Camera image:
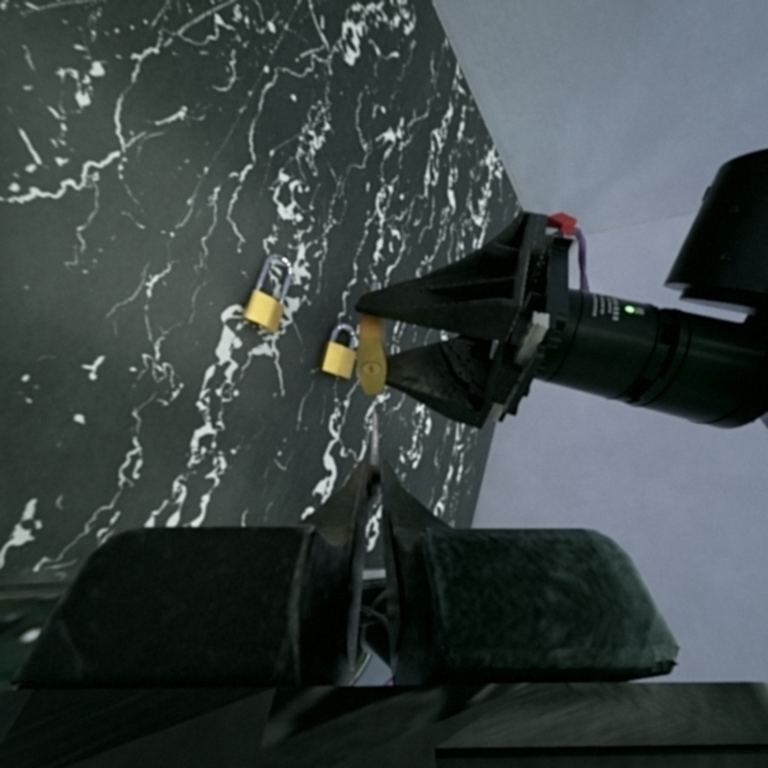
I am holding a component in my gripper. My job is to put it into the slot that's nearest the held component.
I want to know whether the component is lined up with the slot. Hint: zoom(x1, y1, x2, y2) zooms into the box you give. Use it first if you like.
zoom(270, 250, 490, 470)
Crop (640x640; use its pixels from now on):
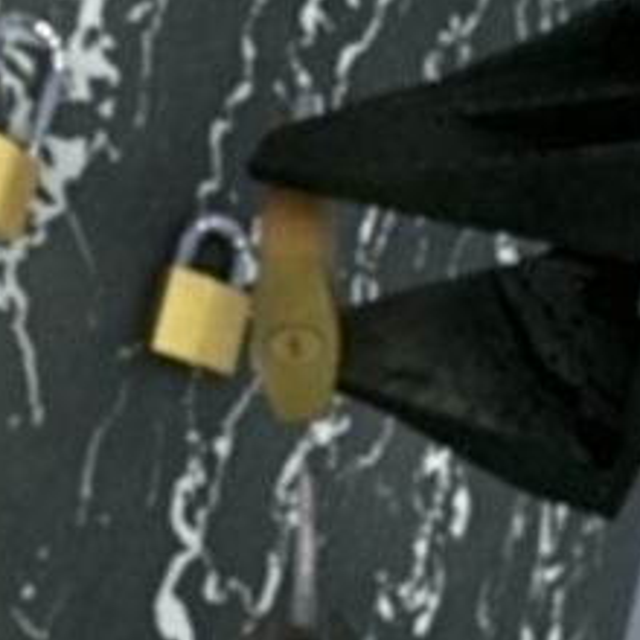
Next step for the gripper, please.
Swing the component's back end 22° toward the camera, pivoting on its leading end. Turn it 12° clockwise, as seen from its back end. Move the component 3 mm left and 9 mm away from the camera. Then push it straight in.
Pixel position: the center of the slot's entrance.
[295, 347]
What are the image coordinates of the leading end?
[306, 462]
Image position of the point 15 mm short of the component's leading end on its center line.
[304, 557]
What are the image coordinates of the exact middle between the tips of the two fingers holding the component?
[301, 596]
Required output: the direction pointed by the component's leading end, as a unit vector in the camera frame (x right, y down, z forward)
[0.01, -0.96, 0.28]
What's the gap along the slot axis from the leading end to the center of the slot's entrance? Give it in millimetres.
32 mm
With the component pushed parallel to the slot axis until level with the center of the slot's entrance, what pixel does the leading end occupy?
[310, 314]
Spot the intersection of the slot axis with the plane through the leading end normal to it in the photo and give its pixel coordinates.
[289, 493]
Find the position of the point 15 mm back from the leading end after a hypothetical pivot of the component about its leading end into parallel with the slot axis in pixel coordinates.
[304, 546]
